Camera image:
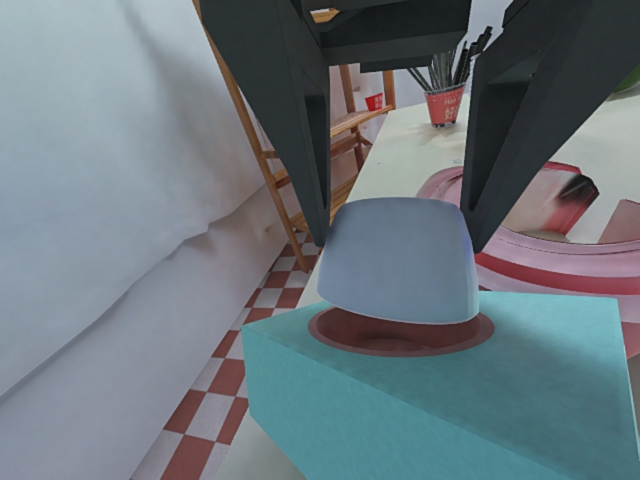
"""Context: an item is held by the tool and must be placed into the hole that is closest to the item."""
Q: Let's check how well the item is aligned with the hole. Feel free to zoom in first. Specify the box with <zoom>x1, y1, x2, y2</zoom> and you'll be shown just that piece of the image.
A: <zoom>280, 110, 570, 400</zoom>
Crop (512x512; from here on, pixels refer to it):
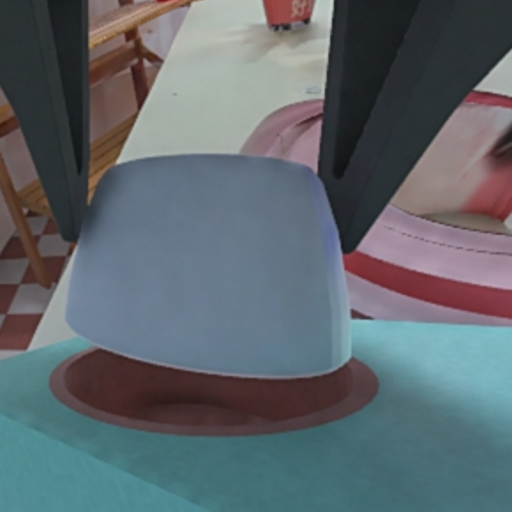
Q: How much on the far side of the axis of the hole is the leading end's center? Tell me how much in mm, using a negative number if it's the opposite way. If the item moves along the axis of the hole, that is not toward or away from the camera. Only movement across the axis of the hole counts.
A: -0.2
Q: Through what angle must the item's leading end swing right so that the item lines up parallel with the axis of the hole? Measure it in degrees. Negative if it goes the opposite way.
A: +10
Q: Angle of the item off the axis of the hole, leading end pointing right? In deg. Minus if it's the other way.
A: -10
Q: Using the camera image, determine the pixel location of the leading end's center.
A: (191, 331)
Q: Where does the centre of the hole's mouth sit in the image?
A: (193, 362)
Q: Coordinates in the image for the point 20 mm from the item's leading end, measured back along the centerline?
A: (196, 249)
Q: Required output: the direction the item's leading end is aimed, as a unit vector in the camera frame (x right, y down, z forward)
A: [-0.06, 1.00, -0.01]
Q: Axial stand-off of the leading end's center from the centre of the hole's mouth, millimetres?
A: 7.5 mm
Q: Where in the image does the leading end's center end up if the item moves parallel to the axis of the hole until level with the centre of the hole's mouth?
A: (195, 362)
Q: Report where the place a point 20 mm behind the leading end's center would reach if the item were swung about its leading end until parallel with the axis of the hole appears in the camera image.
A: (181, 250)
